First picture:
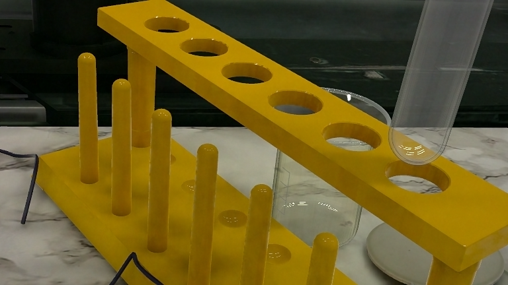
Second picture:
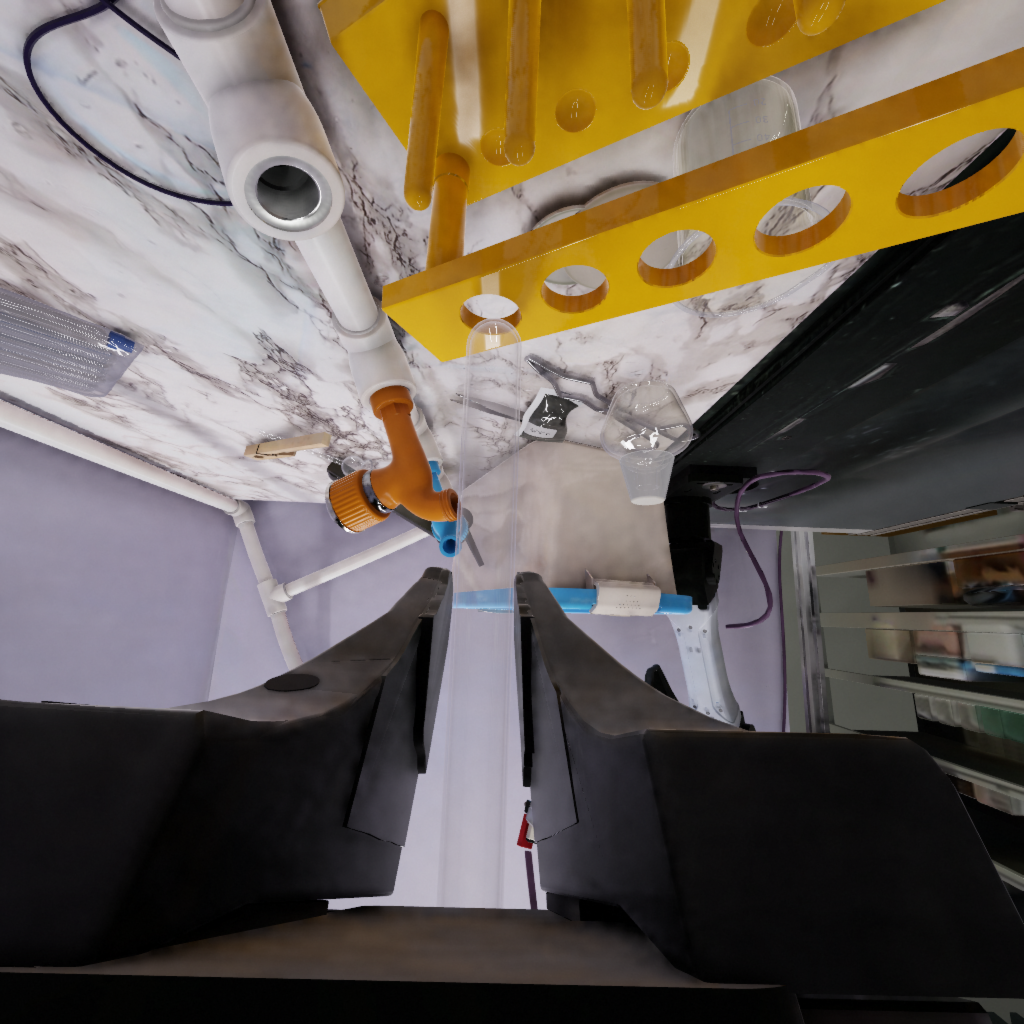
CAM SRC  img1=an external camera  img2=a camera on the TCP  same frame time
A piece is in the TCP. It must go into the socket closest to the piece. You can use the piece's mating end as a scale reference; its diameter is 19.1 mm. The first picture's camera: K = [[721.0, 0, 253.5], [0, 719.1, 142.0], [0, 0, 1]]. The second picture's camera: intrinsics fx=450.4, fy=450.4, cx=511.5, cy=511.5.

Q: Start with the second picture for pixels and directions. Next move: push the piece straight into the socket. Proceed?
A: Not yet. Swing the piece's tail end 4° toward the camera, pivoting on its leading end. Shift the piece 1.8 mm left and 2.9 mm away from the camera. Then guide it straight in.

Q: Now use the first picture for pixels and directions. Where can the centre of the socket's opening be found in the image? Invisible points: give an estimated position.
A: (417, 175)

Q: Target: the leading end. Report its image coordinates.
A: (410, 161)

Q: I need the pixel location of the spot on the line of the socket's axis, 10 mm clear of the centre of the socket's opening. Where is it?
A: (423, 150)

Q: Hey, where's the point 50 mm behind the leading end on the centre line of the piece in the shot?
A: (452, 23)

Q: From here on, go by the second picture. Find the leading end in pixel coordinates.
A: (495, 322)

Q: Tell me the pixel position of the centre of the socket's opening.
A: (490, 315)

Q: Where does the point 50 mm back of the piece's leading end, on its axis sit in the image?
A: (489, 458)

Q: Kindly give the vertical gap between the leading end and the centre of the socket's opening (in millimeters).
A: 4.7 mm

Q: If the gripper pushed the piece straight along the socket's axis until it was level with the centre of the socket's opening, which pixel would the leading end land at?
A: (495, 311)

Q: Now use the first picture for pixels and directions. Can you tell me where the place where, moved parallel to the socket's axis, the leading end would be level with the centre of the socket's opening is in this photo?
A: (407, 172)
